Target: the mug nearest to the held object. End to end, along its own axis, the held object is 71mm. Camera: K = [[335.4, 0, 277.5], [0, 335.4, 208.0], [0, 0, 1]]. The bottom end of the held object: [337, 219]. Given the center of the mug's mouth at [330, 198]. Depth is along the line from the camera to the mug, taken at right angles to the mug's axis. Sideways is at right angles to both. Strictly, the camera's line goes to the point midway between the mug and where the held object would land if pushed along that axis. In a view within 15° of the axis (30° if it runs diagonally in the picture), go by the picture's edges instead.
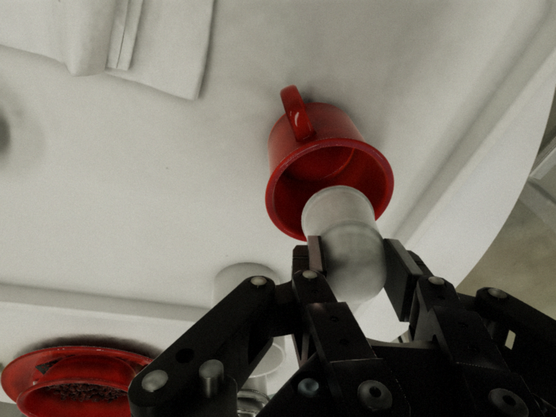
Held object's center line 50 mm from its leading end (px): [350, 257]
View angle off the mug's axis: 39 degrees
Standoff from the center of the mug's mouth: 28.7 mm
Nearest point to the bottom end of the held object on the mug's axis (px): [339, 224]
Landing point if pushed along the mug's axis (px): [328, 193]
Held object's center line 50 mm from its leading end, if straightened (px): [358, 282]
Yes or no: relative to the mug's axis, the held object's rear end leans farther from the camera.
No
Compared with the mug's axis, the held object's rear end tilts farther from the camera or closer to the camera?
Closer
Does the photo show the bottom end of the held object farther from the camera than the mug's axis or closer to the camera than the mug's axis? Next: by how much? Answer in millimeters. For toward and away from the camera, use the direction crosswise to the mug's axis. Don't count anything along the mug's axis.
Closer, 5.0 mm
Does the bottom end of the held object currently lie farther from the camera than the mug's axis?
No
